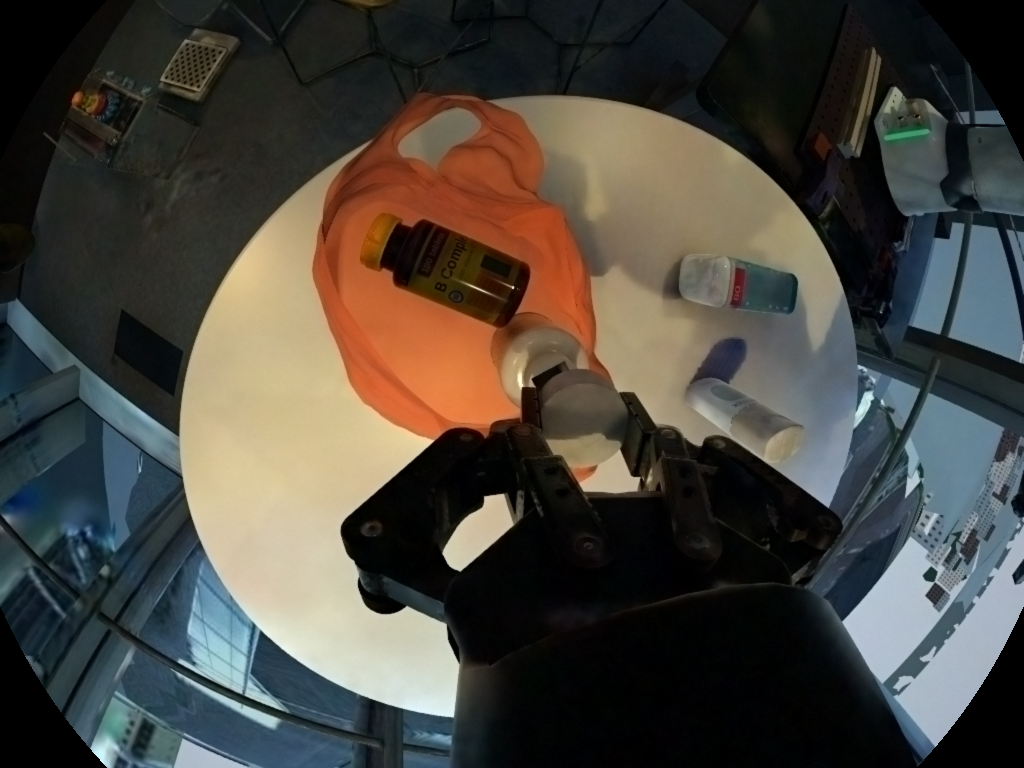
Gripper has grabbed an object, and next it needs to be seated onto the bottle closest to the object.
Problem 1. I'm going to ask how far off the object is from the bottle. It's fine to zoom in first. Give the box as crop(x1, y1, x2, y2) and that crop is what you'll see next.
crop(500, 280, 690, 470)
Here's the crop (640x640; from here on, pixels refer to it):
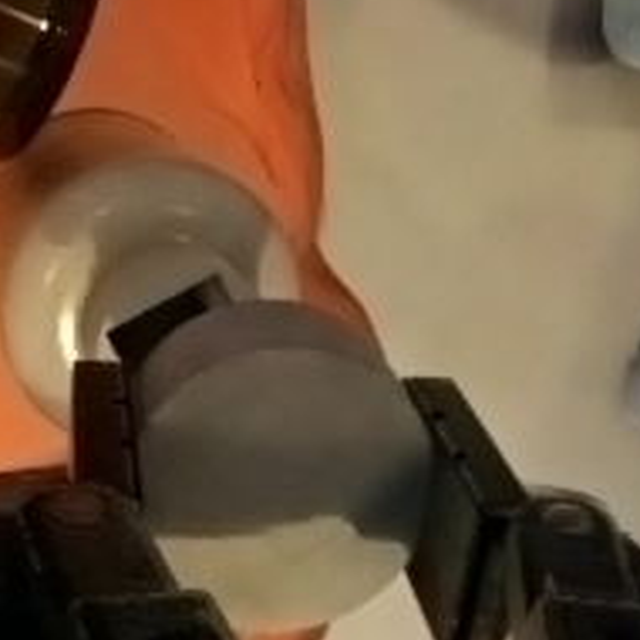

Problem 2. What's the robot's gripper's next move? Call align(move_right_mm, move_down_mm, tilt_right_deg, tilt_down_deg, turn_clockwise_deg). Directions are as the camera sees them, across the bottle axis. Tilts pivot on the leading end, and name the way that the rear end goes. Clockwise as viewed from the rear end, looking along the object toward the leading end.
align(1.4, 3.9, 10, -3, 0)
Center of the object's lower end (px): (261, 433)
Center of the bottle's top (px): (188, 355)
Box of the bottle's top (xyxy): [96, 264, 276, 442]
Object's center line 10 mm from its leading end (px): (271, 467)
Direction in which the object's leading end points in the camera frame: [0.02, -0.38, 0.93]
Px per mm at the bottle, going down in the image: 5.7
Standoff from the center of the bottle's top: 43 mm
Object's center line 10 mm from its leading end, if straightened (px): (284, 463)
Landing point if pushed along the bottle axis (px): (181, 333)
